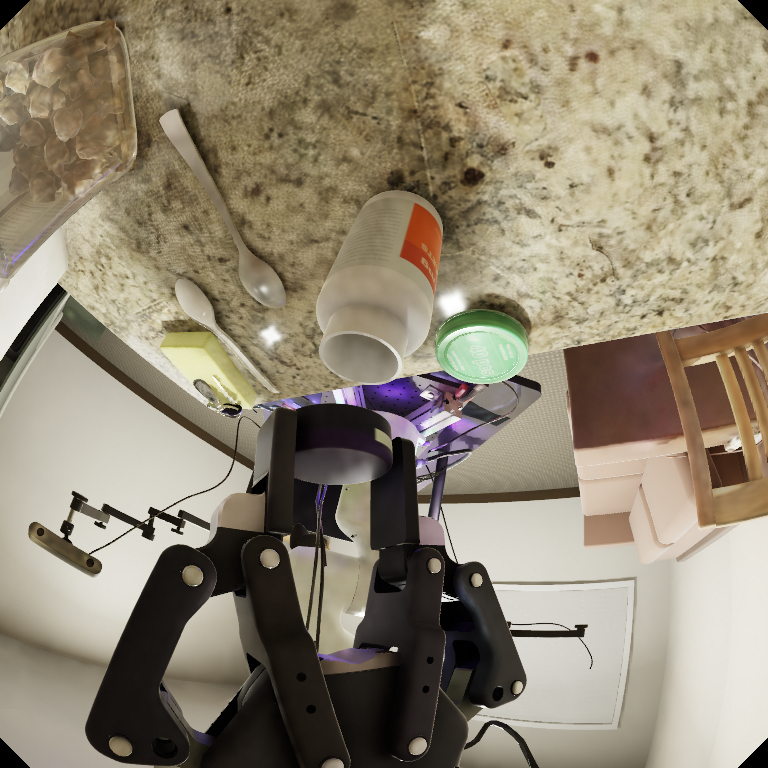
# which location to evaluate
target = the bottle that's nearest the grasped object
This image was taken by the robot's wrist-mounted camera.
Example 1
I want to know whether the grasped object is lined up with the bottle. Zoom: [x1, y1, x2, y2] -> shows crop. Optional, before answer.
[230, 290, 440, 500]
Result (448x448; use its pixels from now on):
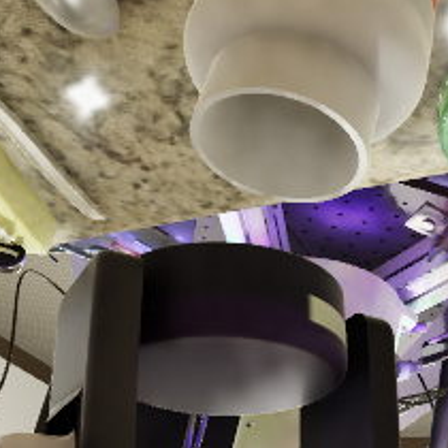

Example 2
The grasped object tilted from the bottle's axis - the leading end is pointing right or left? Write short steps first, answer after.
Leading end at [223, 300]
10 mm back along its center line: [222, 355]
If it were straight, that would be at [208, 354]
The difference has a component of 14.0 px right
At about 6.22 px/mm, that's 14.0 / 6.22 = 2.3 mm
Its tail end leans asin(2.3 / 10) = 13° that way, so its leading end points left
Answer: Left

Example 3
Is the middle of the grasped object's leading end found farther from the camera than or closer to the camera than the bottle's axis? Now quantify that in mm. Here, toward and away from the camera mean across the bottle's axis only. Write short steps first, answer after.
Leading end at [223, 300], bottle at [277, 150]
Gap along the axis ≈ 31.4 mm
Pushed straight on, it lands at [266, 152]
Its miss has a component of 5.2 px farther from the camera
Scale that way ≈ 3.13 px/mm
Offset = 5.2 / 3.13 = 1.7 mm
Answer: Farther, 1.7 mm
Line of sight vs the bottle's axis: 54°
